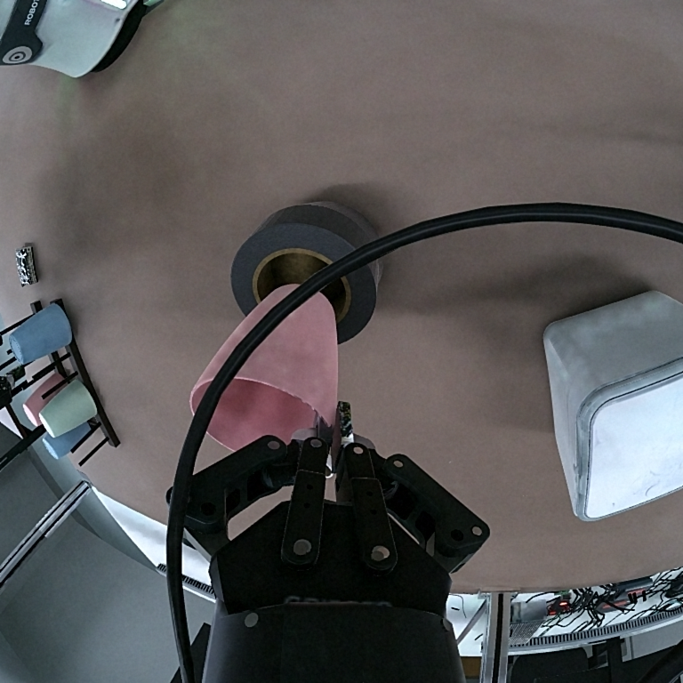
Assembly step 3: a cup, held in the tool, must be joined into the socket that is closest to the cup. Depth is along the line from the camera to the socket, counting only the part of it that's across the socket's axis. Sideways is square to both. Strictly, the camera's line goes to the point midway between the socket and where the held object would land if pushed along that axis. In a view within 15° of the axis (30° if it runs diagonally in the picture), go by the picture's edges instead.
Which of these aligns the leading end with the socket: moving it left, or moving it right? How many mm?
5.0 mm left
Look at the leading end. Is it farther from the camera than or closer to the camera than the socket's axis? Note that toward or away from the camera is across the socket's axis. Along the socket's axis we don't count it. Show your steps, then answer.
Leading end at [300, 313], socket at [300, 293]
Gap along the axis ≈ 4.0 mm
Pushed straight in, it lands at [301, 309]
Its miss has a component of 14.8 px farther from the camera
Scale that way ≈ 1.05 px/mm
Offset = 14.8 / 1.05 = 14.1 mm
Answer: Farther
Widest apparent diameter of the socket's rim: 91 px
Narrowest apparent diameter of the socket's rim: 73 px
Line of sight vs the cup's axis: 39°
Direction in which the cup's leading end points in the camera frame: [0.13, -0.65, 0.75]
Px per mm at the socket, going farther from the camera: 1.1
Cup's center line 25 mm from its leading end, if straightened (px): [291, 334]
